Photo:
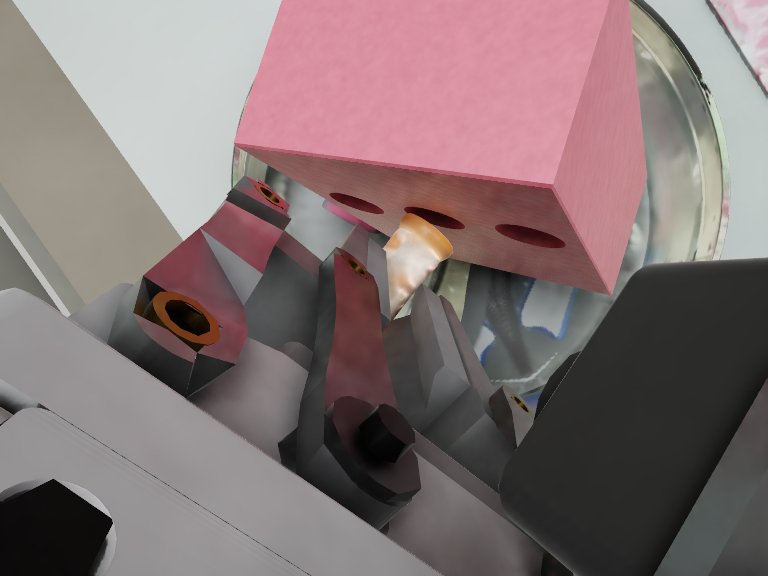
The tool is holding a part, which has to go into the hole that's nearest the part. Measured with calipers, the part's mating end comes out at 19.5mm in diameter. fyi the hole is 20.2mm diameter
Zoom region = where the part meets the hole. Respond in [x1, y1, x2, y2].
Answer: [360, 170, 490, 300]
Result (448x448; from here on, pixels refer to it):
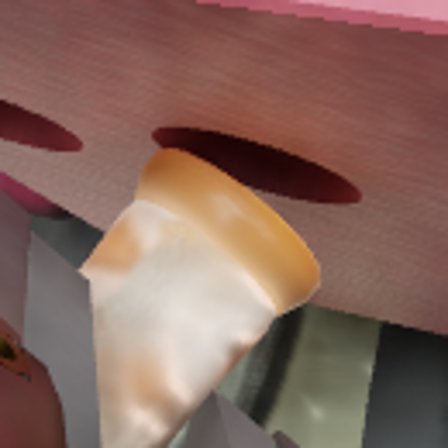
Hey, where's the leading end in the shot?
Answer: (241, 214)
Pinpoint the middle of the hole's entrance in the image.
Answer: (256, 167)
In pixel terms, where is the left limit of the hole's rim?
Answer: (151, 134)
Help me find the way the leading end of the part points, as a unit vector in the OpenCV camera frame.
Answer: [0.63, -0.77, 0.08]
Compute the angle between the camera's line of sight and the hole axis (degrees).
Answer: 78°
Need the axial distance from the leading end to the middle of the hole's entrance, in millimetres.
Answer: 4.6 mm
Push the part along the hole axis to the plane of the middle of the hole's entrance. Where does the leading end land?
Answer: (256, 167)
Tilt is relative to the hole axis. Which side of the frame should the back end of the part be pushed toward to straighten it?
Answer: Right
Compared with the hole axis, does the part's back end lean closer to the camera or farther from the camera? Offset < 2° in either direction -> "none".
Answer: closer
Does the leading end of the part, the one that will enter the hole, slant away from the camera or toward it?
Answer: away
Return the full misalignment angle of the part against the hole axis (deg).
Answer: 21°
